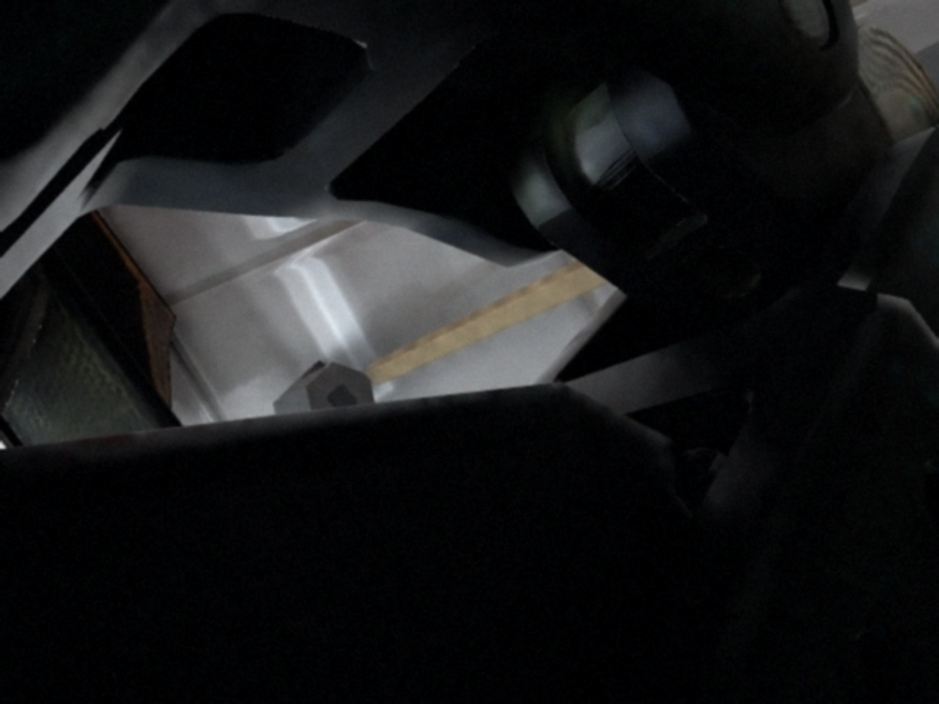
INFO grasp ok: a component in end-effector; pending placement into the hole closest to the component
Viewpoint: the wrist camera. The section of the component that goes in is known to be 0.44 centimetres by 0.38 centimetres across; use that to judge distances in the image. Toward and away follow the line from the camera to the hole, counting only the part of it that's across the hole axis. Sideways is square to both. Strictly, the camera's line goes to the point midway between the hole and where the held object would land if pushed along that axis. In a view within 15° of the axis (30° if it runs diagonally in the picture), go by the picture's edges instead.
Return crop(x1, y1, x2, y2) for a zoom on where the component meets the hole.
crop(310, 280, 490, 460)
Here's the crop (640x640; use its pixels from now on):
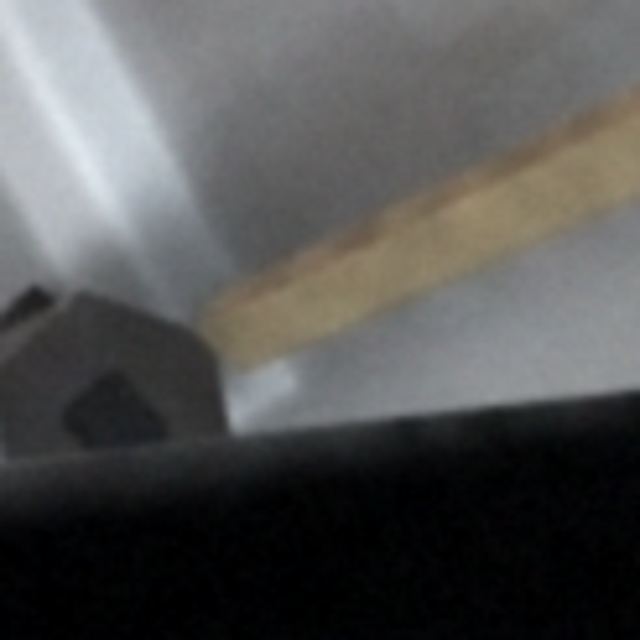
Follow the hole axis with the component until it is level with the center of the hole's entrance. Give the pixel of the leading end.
[224, 336]
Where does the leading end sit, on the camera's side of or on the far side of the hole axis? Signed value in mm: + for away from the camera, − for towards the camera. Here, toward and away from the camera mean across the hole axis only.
8.9
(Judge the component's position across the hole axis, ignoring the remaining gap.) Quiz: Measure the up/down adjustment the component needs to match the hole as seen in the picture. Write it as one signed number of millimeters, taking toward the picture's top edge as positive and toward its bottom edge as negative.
-2.2 mm
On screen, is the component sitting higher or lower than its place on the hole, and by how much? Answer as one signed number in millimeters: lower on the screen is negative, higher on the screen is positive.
+2.2 mm
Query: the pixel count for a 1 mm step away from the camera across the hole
15.6
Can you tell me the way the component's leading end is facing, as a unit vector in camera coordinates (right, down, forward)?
[-0.57, 0.25, 0.78]
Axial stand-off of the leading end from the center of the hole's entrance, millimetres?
1.8 mm
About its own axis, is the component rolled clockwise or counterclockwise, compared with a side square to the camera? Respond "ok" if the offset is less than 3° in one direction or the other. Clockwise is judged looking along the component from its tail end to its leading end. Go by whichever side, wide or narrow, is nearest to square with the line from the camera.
counterclockwise
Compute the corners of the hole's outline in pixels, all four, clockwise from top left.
[56, 416], [113, 363], [174, 432], [117, 485]
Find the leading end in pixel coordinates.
[235, 332]
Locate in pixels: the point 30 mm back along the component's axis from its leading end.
[505, 204]
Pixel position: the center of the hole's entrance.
[115, 424]
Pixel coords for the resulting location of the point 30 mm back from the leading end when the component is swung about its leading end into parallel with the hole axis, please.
[439, 238]
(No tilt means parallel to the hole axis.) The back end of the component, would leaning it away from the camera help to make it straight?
No
